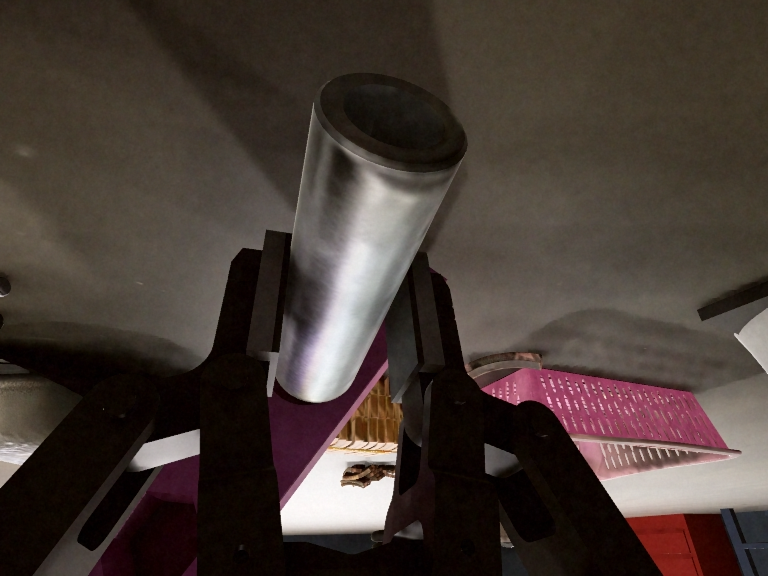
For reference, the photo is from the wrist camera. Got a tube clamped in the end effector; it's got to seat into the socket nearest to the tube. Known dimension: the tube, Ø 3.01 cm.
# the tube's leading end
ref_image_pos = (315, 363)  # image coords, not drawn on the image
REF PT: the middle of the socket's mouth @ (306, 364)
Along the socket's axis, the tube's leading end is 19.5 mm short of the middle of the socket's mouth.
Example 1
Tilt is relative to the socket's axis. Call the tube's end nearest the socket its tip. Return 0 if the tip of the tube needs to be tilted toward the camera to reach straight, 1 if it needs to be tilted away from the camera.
1
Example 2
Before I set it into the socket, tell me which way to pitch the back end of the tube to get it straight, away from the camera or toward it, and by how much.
Toward the camera by 7°
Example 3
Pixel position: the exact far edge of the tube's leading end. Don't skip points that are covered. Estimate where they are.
(321, 328)
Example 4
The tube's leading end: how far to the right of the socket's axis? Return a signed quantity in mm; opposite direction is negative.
3
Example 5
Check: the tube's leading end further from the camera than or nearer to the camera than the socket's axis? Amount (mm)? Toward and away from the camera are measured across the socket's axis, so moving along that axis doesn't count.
6 mm nearer
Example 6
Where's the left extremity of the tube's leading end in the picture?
(273, 355)
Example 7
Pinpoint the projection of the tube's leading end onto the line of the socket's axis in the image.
(309, 346)
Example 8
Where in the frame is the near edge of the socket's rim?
(298, 404)
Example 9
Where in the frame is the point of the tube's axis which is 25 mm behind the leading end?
(326, 327)
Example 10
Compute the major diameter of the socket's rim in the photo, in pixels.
82
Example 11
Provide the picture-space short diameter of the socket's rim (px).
76
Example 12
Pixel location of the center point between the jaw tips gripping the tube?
(342, 279)
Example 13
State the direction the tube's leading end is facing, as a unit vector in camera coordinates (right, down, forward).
[-0.26, 0.59, 0.76]
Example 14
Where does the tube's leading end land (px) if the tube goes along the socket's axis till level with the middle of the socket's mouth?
(311, 381)
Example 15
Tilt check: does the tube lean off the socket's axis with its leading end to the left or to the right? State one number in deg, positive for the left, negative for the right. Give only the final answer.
3
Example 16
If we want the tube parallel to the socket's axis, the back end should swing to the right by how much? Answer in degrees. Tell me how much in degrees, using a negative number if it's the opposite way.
-3
